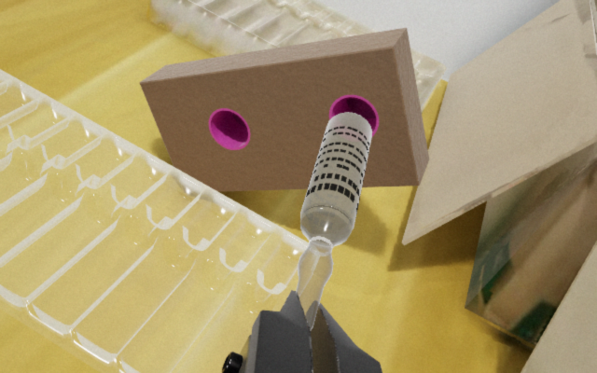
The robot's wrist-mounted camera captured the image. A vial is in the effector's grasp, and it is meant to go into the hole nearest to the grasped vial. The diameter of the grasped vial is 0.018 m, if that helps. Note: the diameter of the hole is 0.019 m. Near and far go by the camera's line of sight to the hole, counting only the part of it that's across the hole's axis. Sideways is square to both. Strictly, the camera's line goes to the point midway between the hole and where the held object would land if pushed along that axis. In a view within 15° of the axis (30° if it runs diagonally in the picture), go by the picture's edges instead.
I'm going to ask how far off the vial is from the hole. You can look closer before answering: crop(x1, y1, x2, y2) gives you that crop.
crop(250, 40, 480, 270)
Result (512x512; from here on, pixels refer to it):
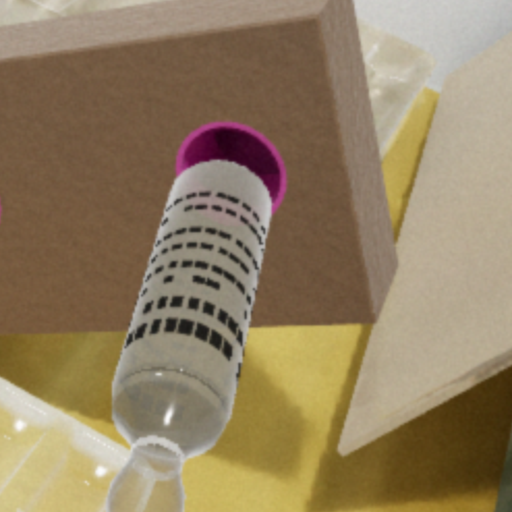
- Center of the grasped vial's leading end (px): x=221, y=198
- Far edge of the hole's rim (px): x=206, y=211
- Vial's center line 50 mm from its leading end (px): x=171, y=401
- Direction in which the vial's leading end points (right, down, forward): [0.21, -0.66, 0.72]
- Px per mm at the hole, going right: 5.5
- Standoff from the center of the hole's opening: 13 mm
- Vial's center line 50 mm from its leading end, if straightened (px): x=118, y=354
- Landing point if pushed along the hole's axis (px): x=242, y=167
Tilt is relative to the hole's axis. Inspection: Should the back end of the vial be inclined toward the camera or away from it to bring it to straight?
The back end should be inclined 3° toward the camera.
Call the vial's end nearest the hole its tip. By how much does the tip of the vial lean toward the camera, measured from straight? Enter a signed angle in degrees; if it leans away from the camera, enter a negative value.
3°
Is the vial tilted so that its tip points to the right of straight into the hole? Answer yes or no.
no
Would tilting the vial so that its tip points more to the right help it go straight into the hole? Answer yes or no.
yes
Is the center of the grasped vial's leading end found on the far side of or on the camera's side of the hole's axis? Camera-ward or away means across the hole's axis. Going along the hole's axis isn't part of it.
Camera's side
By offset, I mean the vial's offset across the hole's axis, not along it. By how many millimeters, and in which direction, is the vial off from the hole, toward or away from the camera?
3 mm toward the camera
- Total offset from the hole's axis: 3 mm
